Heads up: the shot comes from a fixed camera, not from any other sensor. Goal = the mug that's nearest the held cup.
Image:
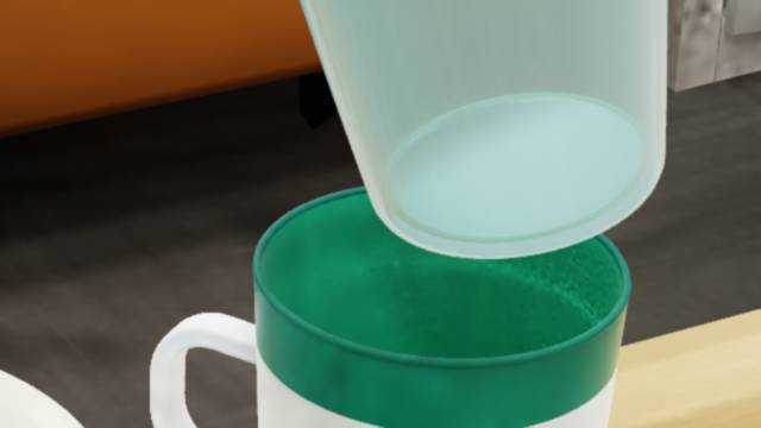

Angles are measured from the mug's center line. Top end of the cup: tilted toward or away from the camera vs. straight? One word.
toward
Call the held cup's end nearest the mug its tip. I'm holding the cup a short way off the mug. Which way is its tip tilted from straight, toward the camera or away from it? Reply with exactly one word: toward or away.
away
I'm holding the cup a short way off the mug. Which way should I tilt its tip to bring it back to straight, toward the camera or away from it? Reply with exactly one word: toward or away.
toward
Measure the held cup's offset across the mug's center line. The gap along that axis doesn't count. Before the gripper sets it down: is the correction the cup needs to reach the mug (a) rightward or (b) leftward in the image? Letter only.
b
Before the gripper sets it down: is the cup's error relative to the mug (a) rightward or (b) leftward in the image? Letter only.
a
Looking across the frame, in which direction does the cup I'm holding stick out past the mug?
To the right.
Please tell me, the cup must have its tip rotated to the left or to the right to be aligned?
To the left.
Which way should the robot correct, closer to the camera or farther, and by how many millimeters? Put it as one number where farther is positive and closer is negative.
+17 mm
